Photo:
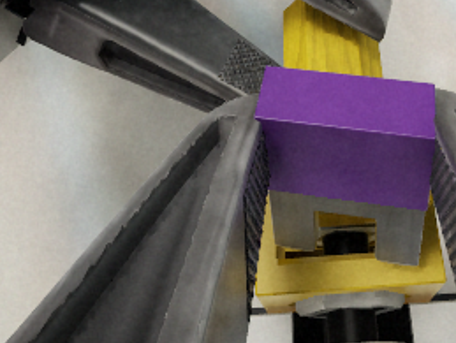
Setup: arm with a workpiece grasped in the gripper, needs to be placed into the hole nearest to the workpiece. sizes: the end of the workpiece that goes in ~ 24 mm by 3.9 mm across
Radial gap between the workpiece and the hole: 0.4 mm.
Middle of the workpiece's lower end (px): (346, 250)
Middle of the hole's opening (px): (347, 236)
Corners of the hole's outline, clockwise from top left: (276, 218), (414, 209), (421, 253), (277, 264)
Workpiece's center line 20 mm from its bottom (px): (346, 188)
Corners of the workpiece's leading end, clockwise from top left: (283, 232), (412, 251), (412, 270), (280, 250)
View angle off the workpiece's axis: 22°
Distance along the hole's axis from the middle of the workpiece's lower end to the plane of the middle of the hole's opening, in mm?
Can't tell exactly from nearly end-on: roughly 0 to 11 mm. A side view would help.
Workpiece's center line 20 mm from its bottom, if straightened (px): (348, 225)
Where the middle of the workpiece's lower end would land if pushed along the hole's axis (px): (346, 251)
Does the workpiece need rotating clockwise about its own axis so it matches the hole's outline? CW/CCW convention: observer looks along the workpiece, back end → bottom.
No
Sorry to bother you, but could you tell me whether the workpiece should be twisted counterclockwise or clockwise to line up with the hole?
Counterclockwise
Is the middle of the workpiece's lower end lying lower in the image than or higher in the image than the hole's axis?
Lower
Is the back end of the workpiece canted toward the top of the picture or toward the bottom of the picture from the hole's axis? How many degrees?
14° up
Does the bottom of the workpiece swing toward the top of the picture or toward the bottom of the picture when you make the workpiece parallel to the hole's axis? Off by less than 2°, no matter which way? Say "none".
Up
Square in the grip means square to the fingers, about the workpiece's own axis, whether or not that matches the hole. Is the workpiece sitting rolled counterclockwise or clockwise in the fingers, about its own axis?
Clockwise
